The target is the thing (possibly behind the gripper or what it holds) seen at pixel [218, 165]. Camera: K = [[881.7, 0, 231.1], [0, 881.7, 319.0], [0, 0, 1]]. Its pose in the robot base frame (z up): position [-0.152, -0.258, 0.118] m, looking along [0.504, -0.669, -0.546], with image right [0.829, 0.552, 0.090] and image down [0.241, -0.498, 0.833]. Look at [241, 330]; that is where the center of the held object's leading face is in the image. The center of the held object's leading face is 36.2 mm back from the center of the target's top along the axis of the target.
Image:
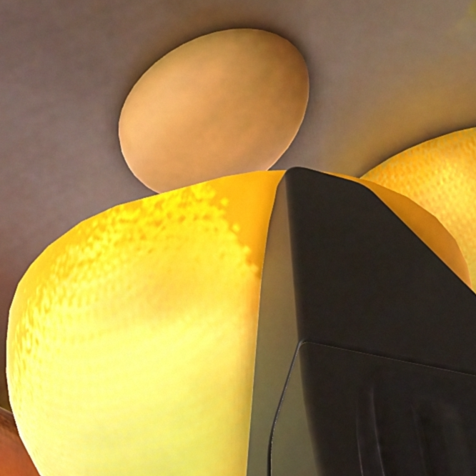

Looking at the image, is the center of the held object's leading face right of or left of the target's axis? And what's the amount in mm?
Right, 1 mm

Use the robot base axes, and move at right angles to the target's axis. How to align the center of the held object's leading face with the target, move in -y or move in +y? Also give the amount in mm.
-y, 4 mm

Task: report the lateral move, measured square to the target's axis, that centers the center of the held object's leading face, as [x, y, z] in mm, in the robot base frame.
[2.1, -3.8, 0.0]

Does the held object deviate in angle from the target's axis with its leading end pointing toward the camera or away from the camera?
Away

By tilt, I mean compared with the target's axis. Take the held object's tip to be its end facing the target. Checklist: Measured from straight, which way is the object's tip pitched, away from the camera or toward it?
The tip is pitched 4° away from the camera.

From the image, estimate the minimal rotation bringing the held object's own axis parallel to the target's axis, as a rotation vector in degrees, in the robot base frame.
[3, 3, 0]

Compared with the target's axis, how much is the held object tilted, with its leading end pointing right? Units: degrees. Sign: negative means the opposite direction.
1

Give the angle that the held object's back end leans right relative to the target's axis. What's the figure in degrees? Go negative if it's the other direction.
-1

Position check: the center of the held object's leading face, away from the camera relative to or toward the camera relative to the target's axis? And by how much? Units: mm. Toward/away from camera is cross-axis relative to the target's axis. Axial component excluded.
Toward, 4 mm

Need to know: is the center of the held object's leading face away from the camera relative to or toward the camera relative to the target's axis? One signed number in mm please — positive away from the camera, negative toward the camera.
-4

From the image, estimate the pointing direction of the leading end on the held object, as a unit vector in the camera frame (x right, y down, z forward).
[-0.07, -0.79, 0.60]

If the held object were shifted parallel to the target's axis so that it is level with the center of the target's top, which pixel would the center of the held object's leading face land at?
[220, 147]

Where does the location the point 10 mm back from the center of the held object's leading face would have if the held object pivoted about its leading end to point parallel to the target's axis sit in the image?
[248, 391]

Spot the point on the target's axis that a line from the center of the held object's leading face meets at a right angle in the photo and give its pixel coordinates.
[238, 346]

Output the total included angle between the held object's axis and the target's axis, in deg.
4°
